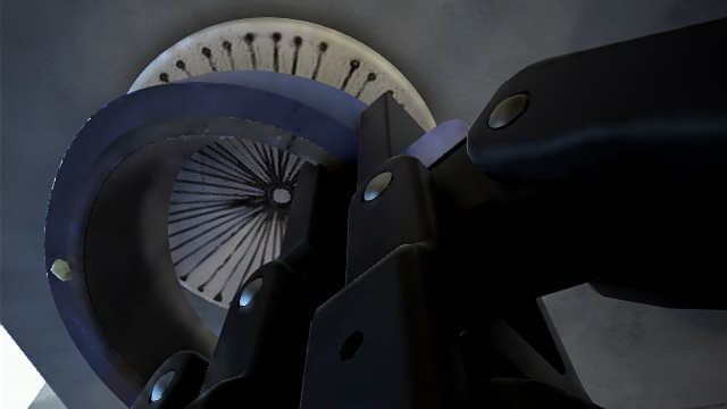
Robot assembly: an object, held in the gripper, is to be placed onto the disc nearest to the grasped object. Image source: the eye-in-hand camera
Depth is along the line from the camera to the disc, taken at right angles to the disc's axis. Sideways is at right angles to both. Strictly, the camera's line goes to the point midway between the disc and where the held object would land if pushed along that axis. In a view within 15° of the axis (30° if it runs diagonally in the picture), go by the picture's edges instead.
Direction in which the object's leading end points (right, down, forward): [0.19, -0.33, 0.93]
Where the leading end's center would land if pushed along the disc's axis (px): (284, 199)
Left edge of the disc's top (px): (109, 139)
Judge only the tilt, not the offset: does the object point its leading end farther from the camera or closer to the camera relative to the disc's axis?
Farther
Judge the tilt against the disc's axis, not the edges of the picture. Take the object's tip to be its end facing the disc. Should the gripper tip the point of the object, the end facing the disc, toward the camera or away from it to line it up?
Toward the camera
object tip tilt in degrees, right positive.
12.4
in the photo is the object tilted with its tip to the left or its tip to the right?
right
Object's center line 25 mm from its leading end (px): (227, 297)
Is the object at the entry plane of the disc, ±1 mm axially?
No
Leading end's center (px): (267, 251)
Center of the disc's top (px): (279, 196)
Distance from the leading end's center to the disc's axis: 1.9 mm
